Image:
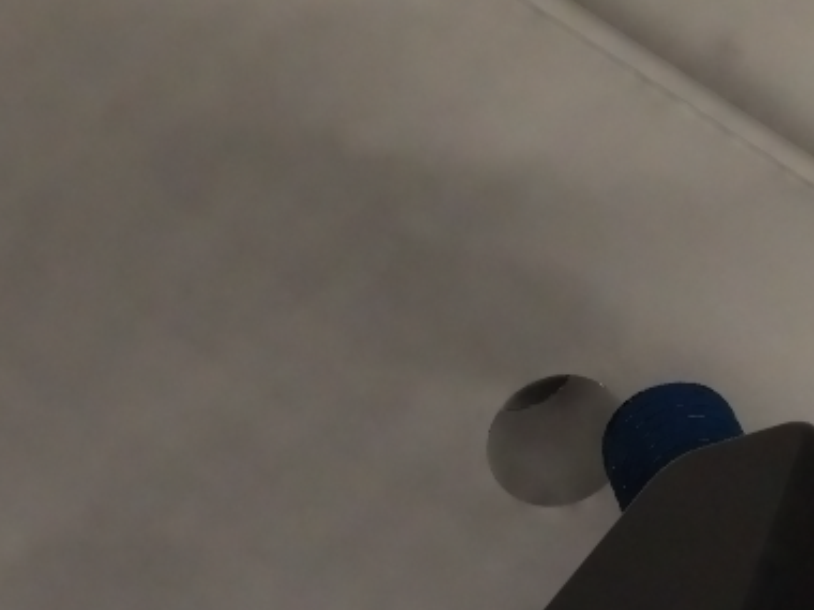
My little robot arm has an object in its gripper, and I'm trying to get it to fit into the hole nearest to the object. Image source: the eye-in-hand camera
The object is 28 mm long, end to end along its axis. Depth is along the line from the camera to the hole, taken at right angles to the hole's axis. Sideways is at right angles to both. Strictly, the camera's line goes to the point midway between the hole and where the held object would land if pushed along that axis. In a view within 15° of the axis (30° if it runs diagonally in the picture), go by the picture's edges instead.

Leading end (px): (667, 437)
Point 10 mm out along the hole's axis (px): (596, 520)
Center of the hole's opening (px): (559, 442)
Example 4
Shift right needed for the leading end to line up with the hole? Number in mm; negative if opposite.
-6
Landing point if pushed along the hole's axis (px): (629, 371)
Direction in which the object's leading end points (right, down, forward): [-0.23, -0.41, 0.88]
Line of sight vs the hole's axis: 29.7°
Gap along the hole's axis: 9 mm
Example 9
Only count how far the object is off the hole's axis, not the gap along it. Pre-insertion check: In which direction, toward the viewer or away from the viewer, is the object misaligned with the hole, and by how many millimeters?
Toward the viewer, 2 mm
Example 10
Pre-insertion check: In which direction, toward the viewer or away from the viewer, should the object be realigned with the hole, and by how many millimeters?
Away from the viewer, 2 mm
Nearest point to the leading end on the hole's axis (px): (593, 512)
